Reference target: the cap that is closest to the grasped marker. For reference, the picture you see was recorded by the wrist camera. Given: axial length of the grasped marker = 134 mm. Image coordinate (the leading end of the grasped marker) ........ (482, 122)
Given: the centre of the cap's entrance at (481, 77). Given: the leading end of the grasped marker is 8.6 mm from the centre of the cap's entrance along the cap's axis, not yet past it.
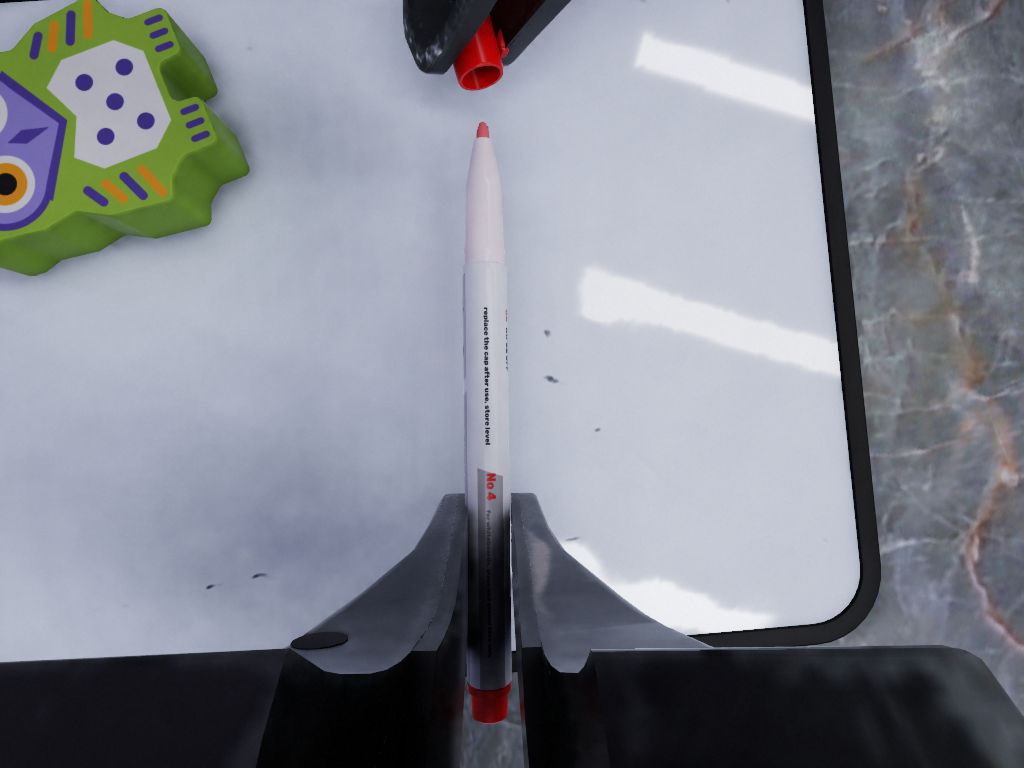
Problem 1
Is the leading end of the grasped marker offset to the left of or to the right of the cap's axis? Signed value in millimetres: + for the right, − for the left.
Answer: -2.3

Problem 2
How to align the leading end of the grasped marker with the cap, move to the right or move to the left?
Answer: right

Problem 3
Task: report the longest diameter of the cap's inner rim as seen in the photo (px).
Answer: 40 px

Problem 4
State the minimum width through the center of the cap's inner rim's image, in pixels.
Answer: 21 px

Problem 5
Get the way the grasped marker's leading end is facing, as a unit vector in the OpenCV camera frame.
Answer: [-0.01, -1.00, 0.01]

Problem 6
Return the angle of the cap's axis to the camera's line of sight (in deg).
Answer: 62.2 degrees

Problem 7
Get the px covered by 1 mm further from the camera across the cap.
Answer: 2.3

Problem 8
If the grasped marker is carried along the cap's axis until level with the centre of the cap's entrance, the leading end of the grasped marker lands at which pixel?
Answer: (473, 85)

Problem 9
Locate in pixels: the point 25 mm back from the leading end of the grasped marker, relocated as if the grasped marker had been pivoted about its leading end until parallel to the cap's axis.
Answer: (511, 228)
